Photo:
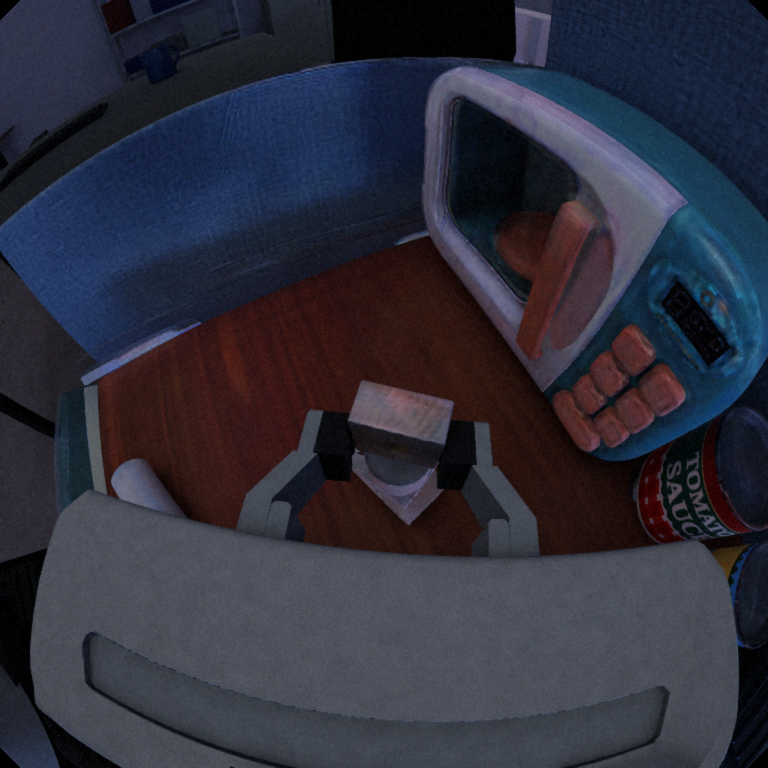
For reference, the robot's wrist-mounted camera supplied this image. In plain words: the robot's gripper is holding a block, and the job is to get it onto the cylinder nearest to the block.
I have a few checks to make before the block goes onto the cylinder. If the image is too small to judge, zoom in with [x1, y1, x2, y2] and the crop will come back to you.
[350, 400, 480, 530]
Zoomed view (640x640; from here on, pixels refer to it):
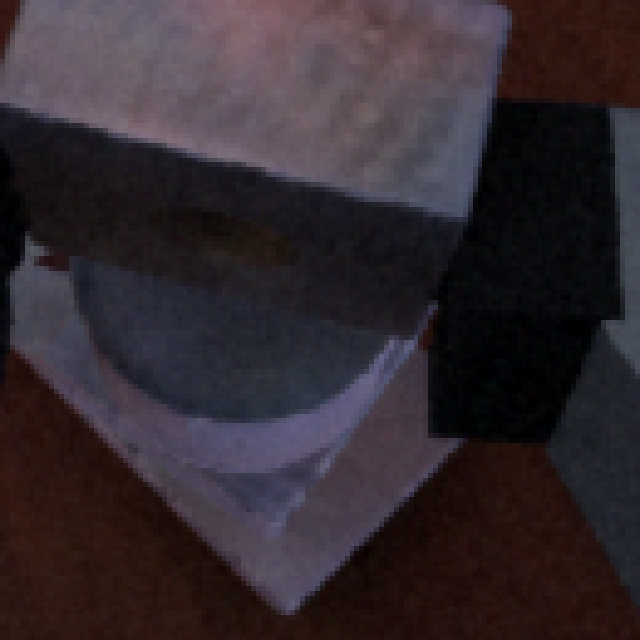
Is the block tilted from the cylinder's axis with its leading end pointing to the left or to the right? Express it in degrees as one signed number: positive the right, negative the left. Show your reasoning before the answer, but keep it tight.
Leading end at [244, 206]
20 mm back along its center line: [250, 108]
If it were straight, that would be at [246, 120]
The difference has a component of 3.9 px to the right
At about 15.57 px/mm, that's 3.9 / 15.57 = 0.3 mm
Its upper end leans asin(0.3 / 20) = 1° that way, so its leading end points to the left
=> -1
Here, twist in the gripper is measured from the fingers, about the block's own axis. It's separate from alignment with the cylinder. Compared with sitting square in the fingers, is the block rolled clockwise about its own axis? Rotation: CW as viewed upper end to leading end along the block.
Yes
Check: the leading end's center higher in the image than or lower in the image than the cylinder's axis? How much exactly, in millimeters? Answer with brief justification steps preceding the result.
Leading end at [244, 206], cylinder at [242, 255]
Gap along the axis ≈ 16.7 mm
Pushed straight on, it lands at [243, 260]
Its miss has a component of 5.3 px toward the bottom of the picture
Scale that way ≈ 11.55 px/mm
Offset = 5.3 / 11.55 = 0.5 mm
=> 0.5 mm lower
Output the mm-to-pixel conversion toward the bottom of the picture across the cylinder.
11.5
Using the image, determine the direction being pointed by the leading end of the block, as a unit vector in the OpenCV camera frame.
[0.02, 0.46, 0.89]
